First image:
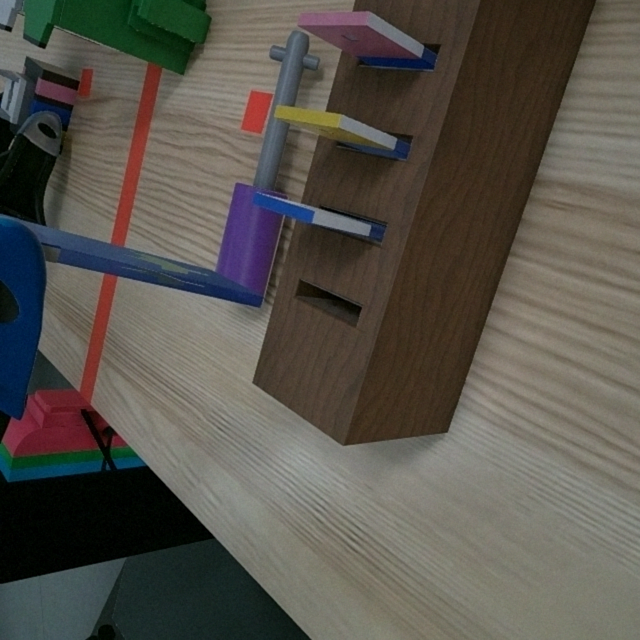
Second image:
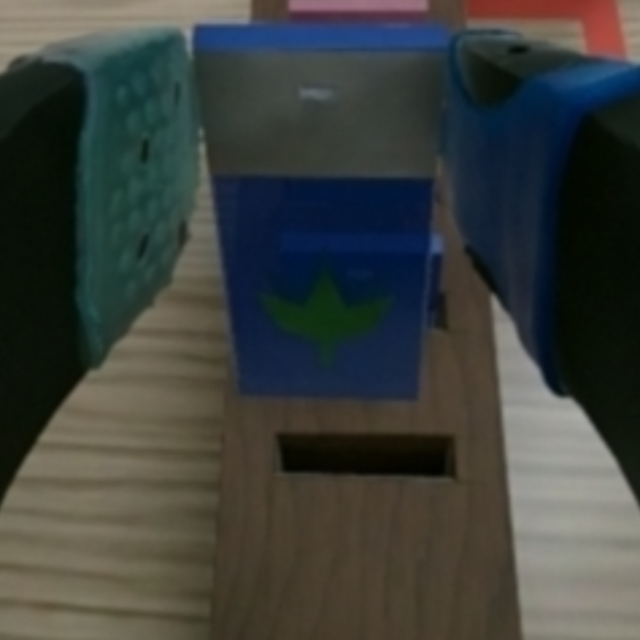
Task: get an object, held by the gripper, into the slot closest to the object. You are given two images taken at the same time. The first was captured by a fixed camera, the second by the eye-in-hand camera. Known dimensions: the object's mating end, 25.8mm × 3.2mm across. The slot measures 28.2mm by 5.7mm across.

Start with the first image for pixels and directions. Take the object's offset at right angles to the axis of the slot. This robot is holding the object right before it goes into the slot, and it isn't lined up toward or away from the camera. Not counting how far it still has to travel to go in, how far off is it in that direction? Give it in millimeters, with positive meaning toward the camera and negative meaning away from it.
-4.9 mm
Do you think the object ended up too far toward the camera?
No
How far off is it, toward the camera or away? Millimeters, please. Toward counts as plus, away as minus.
-4.9 mm
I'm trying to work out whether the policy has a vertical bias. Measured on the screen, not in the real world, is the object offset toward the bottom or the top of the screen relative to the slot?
Top
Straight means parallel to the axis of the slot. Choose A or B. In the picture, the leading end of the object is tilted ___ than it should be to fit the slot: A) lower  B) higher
A
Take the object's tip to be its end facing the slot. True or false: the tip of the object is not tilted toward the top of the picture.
True
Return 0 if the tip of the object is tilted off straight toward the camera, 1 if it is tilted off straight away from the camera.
1
